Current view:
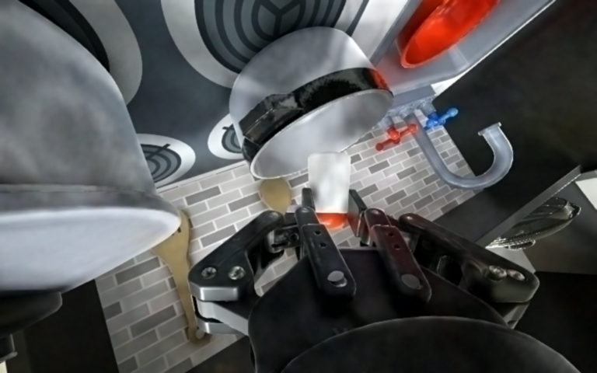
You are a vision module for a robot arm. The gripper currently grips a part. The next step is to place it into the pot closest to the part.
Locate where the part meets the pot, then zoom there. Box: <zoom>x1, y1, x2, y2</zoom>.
<zoom>180, 10, 470, 300</zoom>
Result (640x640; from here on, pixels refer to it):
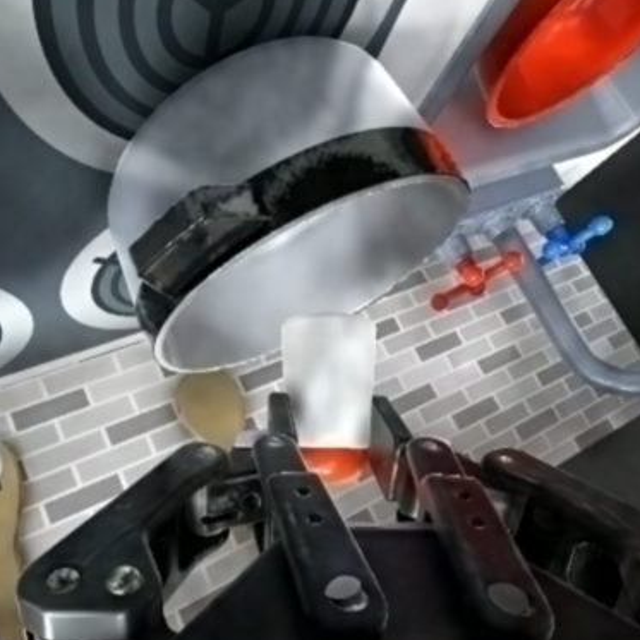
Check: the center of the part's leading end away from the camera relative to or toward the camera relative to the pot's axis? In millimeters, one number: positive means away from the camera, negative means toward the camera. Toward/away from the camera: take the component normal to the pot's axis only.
-1.0
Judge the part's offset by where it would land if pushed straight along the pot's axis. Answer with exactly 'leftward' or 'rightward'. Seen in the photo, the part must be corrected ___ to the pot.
leftward
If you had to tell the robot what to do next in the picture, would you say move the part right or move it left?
I'd say move it left.
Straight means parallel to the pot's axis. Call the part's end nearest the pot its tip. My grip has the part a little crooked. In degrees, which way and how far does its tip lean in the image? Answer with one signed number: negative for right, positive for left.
-27°
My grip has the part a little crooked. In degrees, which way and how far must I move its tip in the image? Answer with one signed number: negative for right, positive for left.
27°
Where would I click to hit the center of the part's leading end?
(328, 323)
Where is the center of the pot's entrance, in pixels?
(310, 296)
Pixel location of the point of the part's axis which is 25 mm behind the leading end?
(327, 390)
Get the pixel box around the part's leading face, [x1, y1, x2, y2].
[282, 310, 375, 334]
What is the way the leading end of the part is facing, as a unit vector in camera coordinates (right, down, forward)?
[0.03, -0.99, 0.11]
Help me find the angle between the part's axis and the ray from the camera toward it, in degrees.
75 degrees
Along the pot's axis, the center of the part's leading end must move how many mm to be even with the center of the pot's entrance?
12.6 mm
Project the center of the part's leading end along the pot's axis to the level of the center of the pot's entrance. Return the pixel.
(313, 294)
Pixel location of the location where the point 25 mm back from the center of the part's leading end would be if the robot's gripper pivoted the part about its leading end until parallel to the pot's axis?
(359, 383)
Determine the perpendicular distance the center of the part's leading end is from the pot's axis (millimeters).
1.6 mm
